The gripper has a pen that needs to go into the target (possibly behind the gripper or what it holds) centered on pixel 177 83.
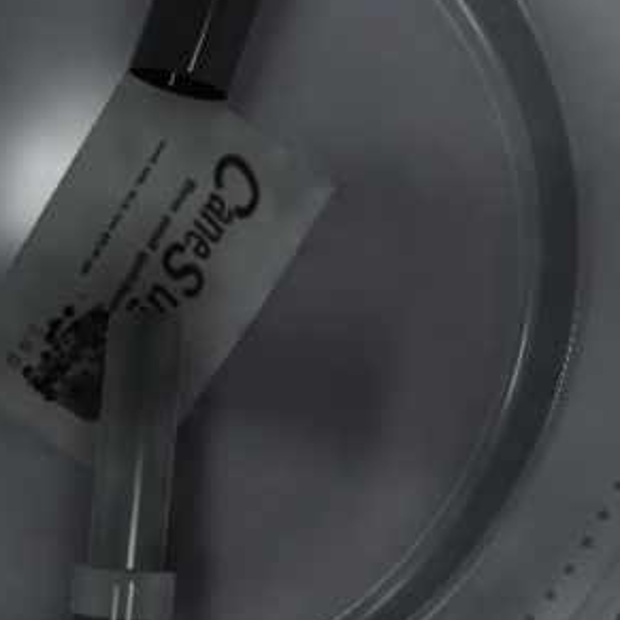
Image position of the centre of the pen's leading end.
[147, 317]
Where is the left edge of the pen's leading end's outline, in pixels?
[108, 315]
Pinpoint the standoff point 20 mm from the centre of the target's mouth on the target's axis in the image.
[127, 228]
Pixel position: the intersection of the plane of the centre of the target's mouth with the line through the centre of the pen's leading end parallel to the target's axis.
[229, 91]
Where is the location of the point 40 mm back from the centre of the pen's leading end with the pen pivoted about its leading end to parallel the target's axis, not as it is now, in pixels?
[54, 573]
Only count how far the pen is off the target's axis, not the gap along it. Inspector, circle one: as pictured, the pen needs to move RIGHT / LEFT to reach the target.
Left
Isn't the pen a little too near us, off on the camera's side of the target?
Yes
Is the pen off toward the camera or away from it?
toward
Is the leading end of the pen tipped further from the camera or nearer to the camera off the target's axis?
Further
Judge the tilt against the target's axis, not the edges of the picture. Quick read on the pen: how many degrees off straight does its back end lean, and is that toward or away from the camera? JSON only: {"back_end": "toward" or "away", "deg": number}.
{"back_end": "toward", "deg": 10.4}
